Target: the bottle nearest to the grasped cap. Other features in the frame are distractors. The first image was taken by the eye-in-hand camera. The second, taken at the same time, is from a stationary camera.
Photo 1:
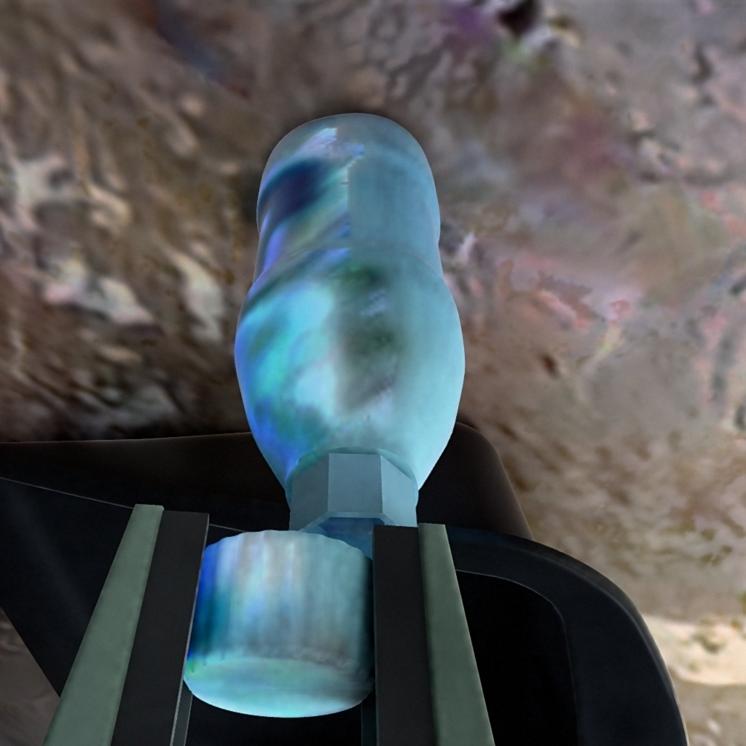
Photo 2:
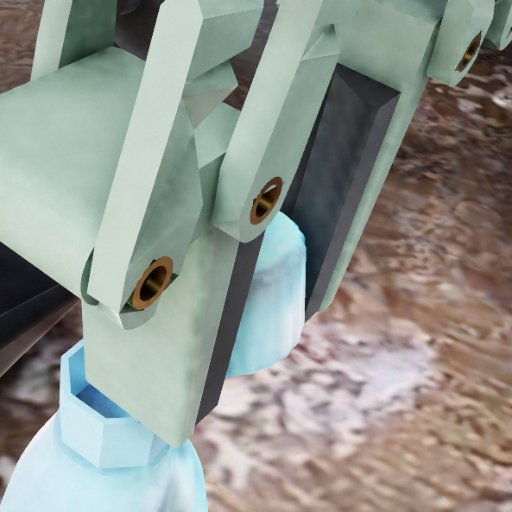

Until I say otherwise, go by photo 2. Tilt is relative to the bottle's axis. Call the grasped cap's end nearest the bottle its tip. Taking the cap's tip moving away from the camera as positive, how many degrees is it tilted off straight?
-7.8°
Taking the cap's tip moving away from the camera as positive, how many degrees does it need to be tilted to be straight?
7.8°
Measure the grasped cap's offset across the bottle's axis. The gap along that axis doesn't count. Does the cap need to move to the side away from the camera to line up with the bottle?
No
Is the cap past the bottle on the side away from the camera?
Yes
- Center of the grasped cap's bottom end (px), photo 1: (286, 573)
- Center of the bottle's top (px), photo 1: (352, 556)
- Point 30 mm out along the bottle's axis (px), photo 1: (352, 694)
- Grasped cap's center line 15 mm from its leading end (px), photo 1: (280, 659)
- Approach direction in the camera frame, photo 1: [-0.02, -0.61, 0.80]
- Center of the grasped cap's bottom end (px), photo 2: (220, 324)
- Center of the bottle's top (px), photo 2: (123, 373)
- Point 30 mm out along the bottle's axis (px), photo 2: (138, 266)
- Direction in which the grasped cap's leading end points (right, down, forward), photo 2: [0.07, 0.78, 0.63]
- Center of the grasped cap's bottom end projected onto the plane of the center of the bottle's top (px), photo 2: (206, 374)
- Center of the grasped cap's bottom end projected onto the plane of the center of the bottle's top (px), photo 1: (291, 508)
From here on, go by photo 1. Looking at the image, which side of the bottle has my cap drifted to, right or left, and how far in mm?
Left, 11.8 mm
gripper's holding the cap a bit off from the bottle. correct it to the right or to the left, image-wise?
to the right
